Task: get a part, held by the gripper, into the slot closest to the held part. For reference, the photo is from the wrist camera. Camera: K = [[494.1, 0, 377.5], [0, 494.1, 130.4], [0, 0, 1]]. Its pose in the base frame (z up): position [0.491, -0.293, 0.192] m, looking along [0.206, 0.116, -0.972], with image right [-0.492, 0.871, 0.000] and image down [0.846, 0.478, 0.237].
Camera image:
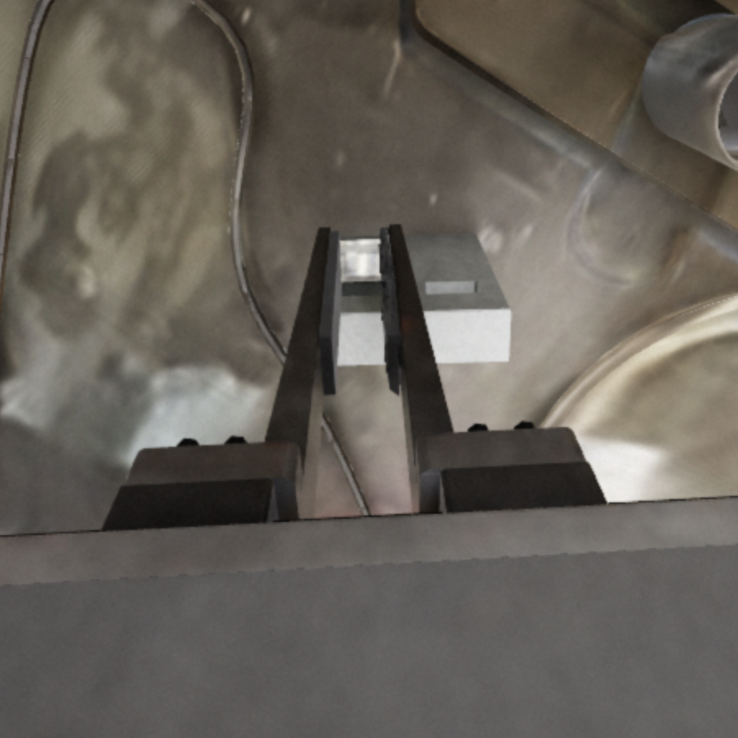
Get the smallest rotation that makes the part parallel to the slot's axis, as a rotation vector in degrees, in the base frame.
[-10, 17, -1]
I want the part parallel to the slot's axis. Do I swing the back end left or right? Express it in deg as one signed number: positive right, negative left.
0
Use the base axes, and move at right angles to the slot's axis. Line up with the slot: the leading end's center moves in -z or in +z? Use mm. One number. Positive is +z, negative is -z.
-6
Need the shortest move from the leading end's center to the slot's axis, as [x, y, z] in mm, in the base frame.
[-0.1, 0.2, -6.3]
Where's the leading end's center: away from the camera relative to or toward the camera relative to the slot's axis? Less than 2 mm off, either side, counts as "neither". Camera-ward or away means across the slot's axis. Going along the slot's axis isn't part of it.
toward
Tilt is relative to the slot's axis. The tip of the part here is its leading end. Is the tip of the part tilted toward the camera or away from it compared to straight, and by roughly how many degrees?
Toward the camera, 20°
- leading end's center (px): [361, 280]
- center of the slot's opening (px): [363, 289]
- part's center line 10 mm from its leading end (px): [360, 249]
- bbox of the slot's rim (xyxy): [335, 283, 391, 296]
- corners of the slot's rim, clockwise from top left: [337, 284], [390, 283], [391, 294], [335, 296]
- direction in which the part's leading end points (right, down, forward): [0.04, 0.99, -0.11]
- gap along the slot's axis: 7 mm
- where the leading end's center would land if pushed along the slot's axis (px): [362, 299]
